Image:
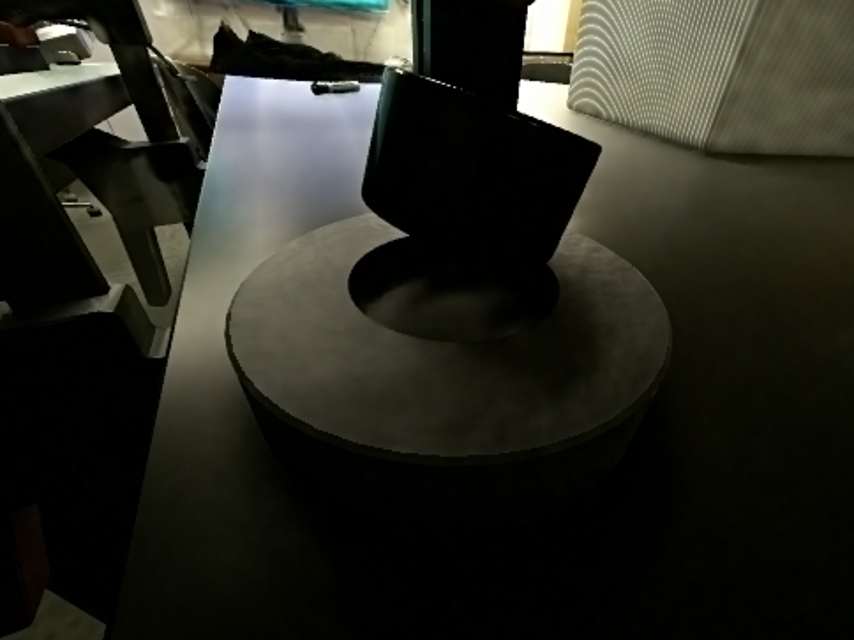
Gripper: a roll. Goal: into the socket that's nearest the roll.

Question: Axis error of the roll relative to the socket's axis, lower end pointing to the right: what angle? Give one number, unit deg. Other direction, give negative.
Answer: -15
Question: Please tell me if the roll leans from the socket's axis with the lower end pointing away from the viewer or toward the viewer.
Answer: Toward
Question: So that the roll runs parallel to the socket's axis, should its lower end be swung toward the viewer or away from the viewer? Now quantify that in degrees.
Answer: Away, 6°
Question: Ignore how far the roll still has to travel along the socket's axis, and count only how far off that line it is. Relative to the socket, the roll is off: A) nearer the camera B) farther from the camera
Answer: B
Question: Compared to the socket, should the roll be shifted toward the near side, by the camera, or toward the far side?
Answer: Toward the near side, 9.9 mm.
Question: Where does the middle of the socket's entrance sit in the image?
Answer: [455, 273]
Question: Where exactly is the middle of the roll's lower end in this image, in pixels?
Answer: [460, 220]
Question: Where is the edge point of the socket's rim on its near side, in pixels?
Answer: [452, 342]
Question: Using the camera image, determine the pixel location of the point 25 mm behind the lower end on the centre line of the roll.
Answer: [495, 110]
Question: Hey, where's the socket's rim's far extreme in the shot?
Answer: [457, 232]
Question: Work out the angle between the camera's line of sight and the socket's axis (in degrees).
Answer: 60°
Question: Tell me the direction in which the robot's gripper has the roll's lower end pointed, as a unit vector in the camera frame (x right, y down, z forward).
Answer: [-0.31, 0.84, 0.44]
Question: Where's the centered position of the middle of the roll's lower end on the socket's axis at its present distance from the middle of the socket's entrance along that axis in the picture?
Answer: [456, 237]
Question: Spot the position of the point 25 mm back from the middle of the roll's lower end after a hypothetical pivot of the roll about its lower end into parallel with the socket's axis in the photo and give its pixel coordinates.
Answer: [464, 104]
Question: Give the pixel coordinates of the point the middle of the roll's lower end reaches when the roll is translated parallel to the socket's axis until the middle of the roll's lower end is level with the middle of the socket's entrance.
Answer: [458, 254]
